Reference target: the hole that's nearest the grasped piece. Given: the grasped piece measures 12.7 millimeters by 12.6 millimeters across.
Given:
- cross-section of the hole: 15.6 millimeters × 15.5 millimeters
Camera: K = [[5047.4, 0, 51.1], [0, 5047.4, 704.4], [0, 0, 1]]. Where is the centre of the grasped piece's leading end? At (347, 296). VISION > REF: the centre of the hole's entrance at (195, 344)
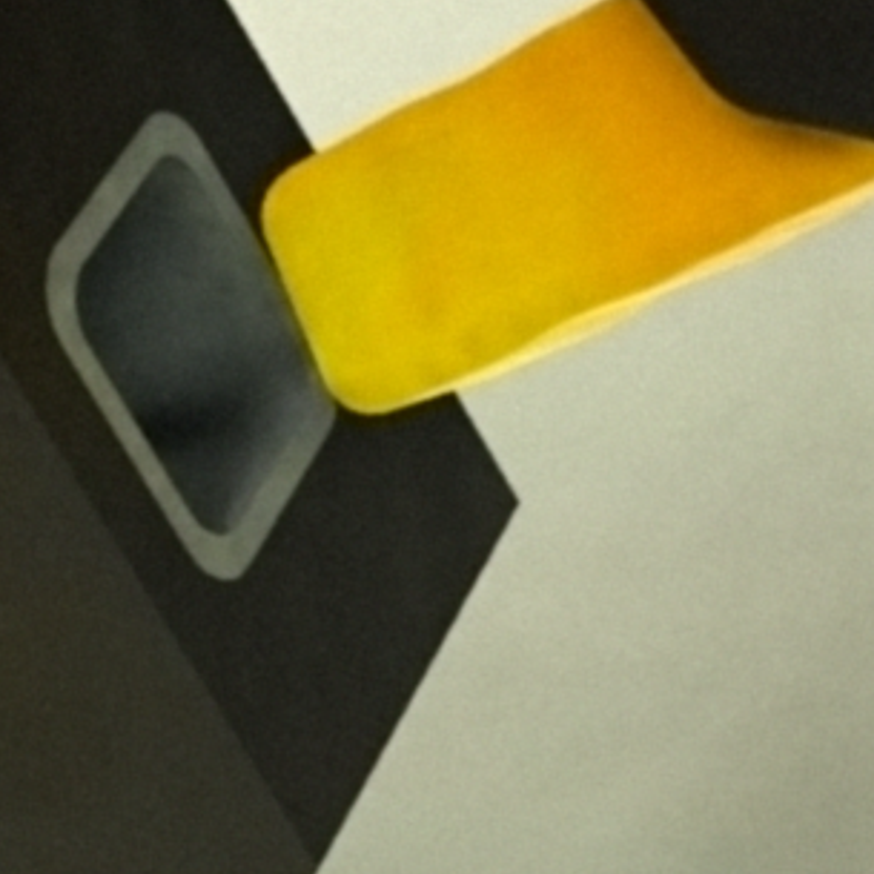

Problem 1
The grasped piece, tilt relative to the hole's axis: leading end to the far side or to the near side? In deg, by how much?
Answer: 11° to the far side
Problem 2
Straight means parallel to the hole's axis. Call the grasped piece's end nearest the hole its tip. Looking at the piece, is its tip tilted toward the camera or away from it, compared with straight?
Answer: away
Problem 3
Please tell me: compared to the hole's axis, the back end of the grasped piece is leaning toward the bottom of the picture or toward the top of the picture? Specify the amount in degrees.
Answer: 7° up
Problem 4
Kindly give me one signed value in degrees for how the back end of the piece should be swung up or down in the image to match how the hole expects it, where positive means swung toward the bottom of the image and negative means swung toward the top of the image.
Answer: +7°
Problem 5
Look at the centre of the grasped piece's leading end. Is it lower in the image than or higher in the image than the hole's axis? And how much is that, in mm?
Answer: 0.1 mm lower
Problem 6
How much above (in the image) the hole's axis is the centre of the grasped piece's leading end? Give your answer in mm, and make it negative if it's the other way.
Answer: -0.1
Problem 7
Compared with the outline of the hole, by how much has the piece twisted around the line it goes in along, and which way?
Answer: Clockwise, 25°.
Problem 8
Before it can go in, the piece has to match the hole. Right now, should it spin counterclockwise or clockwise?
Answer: counterclockwise
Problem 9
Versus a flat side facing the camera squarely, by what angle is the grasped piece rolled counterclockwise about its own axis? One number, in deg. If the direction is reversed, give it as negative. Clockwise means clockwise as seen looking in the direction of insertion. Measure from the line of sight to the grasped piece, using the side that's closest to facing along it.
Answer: -7
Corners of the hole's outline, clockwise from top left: (173, 135), (323, 387), (217, 558), (58, 298)
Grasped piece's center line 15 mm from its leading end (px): (564, 185)
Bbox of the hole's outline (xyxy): [58, 135, 323, 558]
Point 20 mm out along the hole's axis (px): (536, 232)
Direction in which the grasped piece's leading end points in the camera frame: [-0.62, 0.28, 0.73]
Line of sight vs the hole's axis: 57°
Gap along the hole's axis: 9.4 mm
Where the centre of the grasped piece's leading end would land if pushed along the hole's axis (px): (190, 348)
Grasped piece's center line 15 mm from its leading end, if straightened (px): (612, 209)
